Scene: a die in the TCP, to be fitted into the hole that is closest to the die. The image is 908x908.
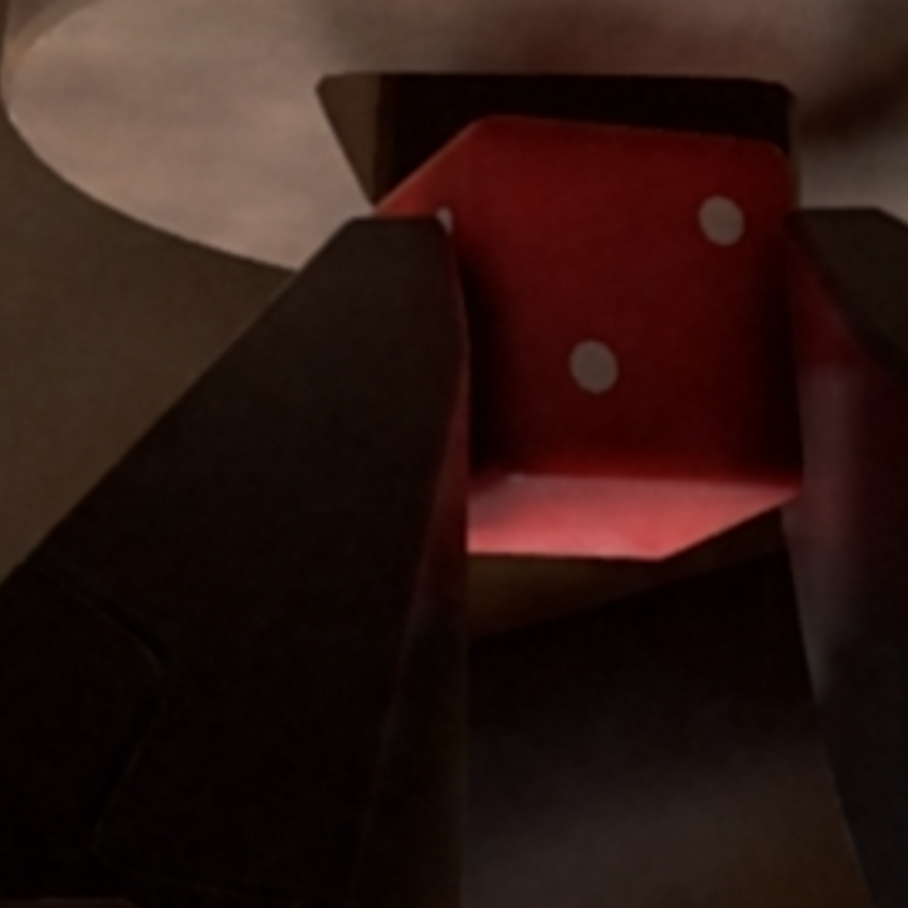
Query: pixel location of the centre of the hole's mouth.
(568, 154)

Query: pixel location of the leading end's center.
(568, 172)

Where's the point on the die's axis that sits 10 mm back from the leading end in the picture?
(586, 416)

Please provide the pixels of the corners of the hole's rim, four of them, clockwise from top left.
(302, 70), (798, 76), (802, 228), (375, 219)

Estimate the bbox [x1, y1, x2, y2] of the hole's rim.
[302, 70, 802, 228]

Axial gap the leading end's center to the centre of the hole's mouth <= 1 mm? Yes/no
yes

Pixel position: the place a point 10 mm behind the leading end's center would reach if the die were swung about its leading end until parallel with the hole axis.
(559, 417)

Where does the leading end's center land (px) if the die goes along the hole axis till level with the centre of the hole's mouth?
(568, 151)

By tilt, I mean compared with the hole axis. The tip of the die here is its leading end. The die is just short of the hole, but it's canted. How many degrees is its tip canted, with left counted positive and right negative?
+6°

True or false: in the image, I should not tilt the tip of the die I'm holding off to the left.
True

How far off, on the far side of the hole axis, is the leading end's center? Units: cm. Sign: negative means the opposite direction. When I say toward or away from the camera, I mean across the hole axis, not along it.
-0.04

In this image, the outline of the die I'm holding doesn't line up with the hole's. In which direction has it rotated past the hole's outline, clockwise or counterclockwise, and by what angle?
Clockwise, 29°.

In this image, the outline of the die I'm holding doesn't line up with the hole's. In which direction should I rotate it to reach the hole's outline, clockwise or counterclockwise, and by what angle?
Counterclockwise, 29°.

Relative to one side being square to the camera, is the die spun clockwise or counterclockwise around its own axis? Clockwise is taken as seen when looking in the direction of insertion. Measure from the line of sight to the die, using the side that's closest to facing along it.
clockwise

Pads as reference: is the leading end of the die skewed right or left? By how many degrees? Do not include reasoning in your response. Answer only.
left, 1°

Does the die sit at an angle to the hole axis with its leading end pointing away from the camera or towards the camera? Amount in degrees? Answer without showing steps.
away, 1°

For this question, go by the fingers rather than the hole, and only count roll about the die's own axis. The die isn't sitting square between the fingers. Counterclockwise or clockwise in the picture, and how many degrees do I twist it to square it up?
Counterclockwise, 20°
